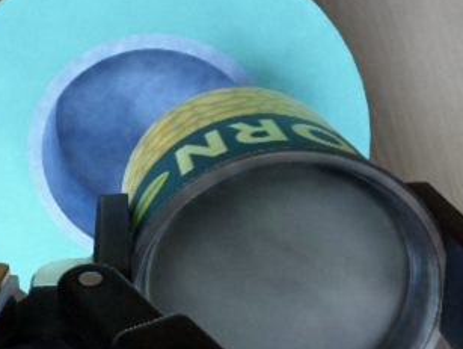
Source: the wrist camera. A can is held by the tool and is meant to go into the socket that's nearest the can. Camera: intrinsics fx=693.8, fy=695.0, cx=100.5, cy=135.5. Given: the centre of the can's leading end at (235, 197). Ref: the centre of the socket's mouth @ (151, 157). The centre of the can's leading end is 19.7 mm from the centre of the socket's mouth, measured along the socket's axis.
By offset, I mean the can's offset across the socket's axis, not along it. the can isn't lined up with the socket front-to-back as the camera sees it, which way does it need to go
forward, toward the camera

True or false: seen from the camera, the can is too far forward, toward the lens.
False

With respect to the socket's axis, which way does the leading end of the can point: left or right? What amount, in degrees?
4° left

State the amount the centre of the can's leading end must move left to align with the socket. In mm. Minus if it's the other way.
22.7

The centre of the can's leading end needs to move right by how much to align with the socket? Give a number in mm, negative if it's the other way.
-22.7

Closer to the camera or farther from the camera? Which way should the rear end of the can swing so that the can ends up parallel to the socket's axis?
Farther

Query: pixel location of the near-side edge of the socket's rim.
(136, 49)

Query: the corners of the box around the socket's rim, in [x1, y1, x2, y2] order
[41, 48, 263, 255]

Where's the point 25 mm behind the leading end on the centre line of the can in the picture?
(254, 237)

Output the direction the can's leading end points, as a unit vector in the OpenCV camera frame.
[0.01, -0.30, 0.95]

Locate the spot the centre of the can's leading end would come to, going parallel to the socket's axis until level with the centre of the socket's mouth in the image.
(228, 170)

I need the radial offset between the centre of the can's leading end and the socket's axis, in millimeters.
23.7
